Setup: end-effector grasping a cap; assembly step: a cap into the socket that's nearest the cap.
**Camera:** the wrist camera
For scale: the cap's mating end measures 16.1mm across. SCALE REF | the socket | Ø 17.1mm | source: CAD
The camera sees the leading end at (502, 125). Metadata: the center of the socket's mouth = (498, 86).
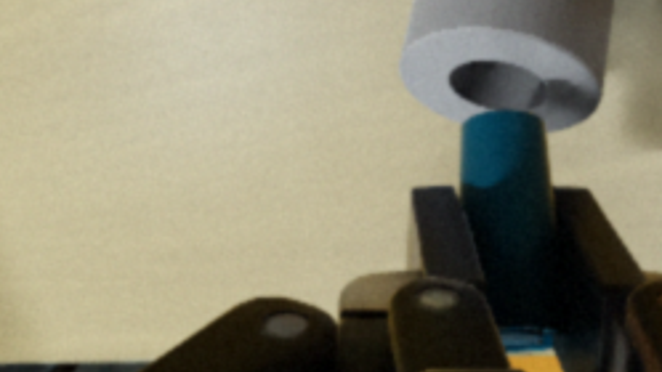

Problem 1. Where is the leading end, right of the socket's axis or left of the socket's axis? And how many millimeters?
1.9 mm right
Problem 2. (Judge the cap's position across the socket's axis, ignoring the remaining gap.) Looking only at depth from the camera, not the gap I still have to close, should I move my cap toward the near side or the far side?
Toward the far side.
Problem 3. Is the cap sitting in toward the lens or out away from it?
in
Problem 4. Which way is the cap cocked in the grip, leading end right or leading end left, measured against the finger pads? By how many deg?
1° right
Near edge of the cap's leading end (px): (506, 108)
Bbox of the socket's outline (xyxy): [448, 60, 548, 111]
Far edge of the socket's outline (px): (494, 110)
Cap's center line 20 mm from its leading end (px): (507, 242)
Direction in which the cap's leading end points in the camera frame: [0.02, -0.92, 0.40]
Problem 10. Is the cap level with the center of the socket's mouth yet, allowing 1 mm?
No
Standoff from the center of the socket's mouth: 9.2 mm
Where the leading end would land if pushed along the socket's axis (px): (511, 77)
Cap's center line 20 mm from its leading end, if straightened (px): (483, 238)
